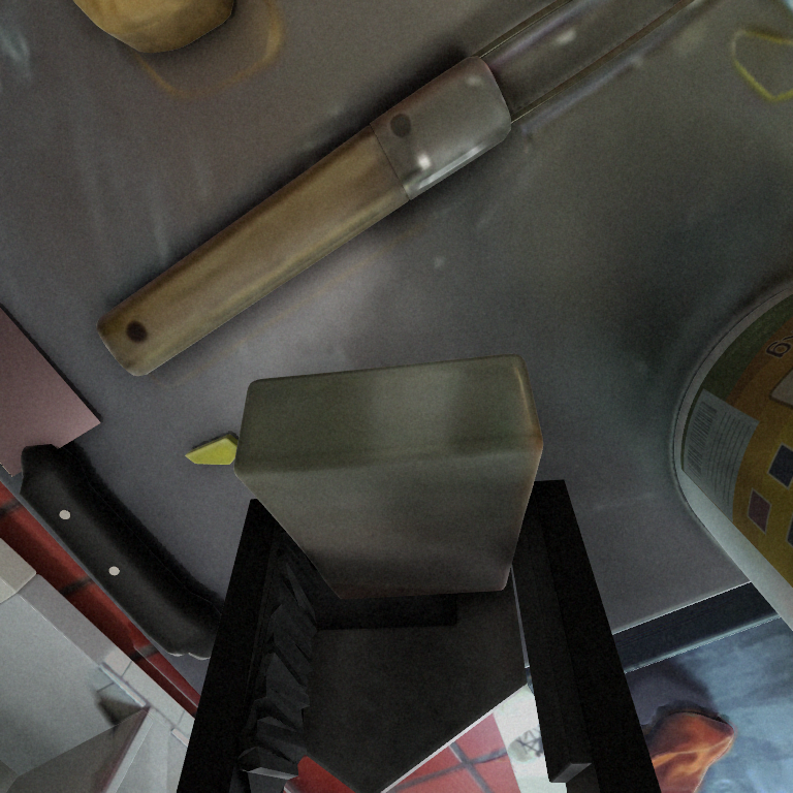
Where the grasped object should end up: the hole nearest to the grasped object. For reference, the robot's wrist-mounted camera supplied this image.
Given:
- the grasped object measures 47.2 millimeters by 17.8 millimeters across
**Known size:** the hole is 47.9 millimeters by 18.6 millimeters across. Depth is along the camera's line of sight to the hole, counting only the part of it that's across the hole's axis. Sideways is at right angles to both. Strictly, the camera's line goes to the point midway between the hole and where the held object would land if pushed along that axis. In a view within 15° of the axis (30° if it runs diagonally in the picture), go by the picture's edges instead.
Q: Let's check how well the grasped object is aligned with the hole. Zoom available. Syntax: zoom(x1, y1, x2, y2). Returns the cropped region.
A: zoom(160, 290, 640, 770)
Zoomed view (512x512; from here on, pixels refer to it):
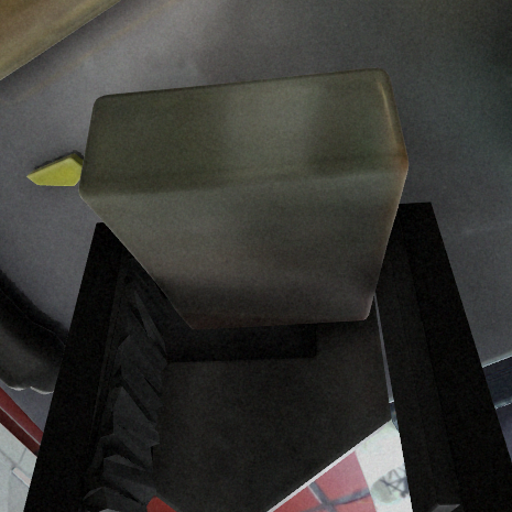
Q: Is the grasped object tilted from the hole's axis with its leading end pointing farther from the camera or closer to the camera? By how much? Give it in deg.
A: farther, 1°
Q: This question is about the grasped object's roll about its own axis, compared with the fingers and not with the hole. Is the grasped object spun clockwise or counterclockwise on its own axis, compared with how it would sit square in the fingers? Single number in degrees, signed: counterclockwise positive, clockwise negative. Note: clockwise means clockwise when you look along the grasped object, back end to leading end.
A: 0
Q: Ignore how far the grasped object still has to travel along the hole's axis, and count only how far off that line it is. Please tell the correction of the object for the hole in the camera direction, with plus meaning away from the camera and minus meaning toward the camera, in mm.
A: -1.5 mm
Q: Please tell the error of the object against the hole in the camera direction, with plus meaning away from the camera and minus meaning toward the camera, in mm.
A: +1.5 mm
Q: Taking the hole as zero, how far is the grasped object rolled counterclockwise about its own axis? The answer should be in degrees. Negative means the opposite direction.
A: 1
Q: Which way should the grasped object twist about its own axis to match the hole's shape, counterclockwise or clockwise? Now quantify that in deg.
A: clockwise, 1°
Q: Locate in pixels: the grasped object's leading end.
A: (275, 292)
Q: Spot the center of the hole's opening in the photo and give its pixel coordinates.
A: (225, 323)
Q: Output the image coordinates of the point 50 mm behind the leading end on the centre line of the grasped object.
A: (256, 217)
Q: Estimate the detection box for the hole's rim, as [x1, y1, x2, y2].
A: [133, 283, 318, 364]
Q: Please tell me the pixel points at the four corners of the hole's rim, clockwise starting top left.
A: (141, 291), (312, 283), (318, 357), (133, 364)
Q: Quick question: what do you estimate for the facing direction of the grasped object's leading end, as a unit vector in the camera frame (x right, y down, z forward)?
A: [0.11, 0.56, 0.82]
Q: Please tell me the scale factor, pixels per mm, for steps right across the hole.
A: 3.8
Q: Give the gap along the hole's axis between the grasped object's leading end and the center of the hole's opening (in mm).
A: 0.9 mm
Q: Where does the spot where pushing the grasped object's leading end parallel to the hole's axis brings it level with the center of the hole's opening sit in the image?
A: (275, 293)
